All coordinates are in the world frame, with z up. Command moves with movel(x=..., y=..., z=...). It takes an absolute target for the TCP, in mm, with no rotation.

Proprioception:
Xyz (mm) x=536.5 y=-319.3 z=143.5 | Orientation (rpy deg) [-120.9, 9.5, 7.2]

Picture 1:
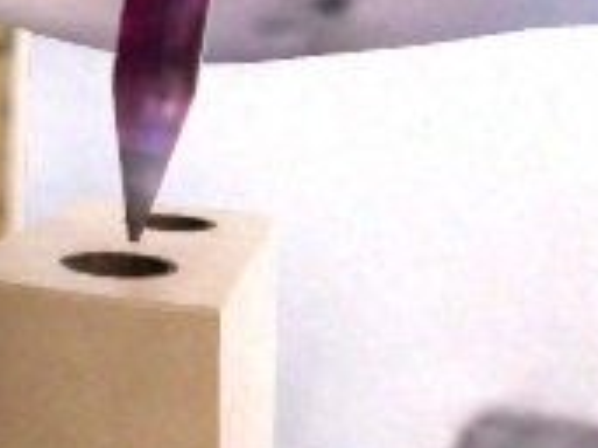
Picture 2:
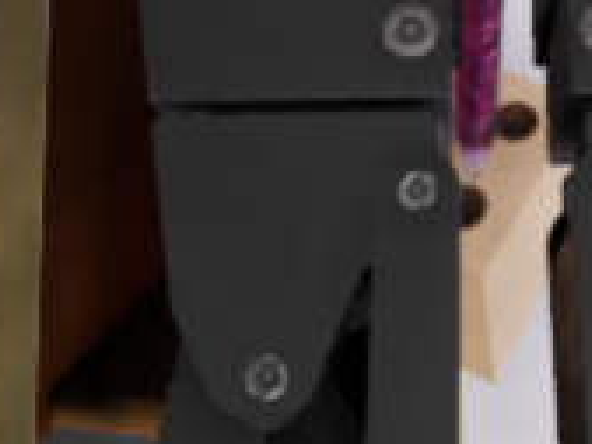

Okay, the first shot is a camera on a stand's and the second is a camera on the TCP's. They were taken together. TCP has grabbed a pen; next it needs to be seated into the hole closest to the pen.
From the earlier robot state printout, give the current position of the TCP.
x=536.5 y=-319.3 z=143.5
